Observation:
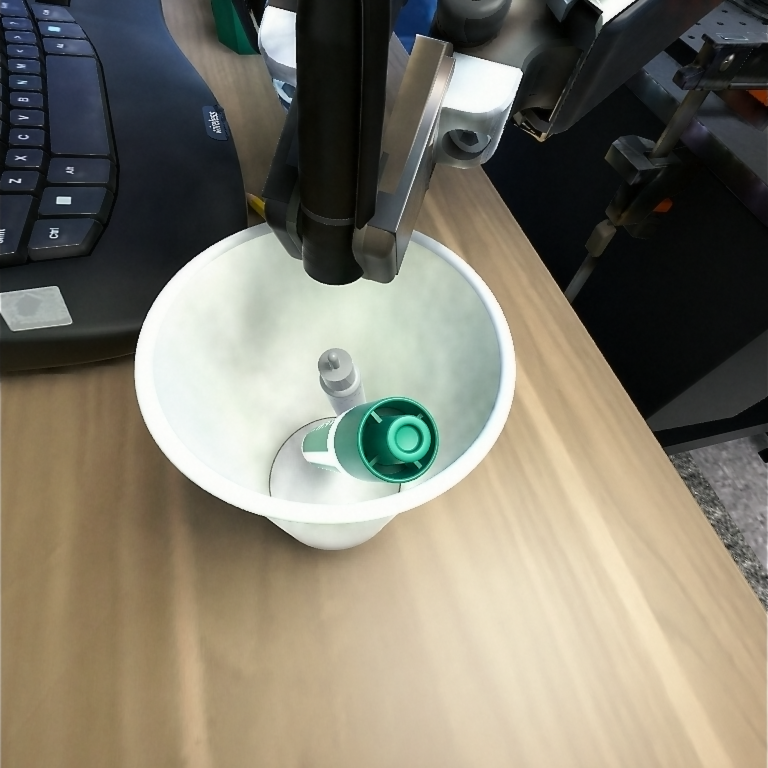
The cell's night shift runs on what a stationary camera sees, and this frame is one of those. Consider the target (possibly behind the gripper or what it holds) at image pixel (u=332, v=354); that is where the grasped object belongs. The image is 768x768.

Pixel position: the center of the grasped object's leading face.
[334, 263]
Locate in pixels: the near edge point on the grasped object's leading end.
[334, 285]
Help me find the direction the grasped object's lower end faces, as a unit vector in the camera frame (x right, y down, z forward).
[-0.11, 0.56, 0.82]
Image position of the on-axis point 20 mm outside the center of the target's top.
[332, 298]
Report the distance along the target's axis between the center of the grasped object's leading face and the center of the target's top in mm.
26.4 mm
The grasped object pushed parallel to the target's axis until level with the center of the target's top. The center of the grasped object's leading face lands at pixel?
[334, 344]
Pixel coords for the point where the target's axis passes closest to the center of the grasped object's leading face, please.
[332, 275]
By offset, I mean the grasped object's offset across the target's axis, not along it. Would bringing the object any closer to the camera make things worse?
No
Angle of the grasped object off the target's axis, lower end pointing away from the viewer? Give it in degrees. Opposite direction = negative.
-3
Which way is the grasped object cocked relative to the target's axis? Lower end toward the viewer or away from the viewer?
toward
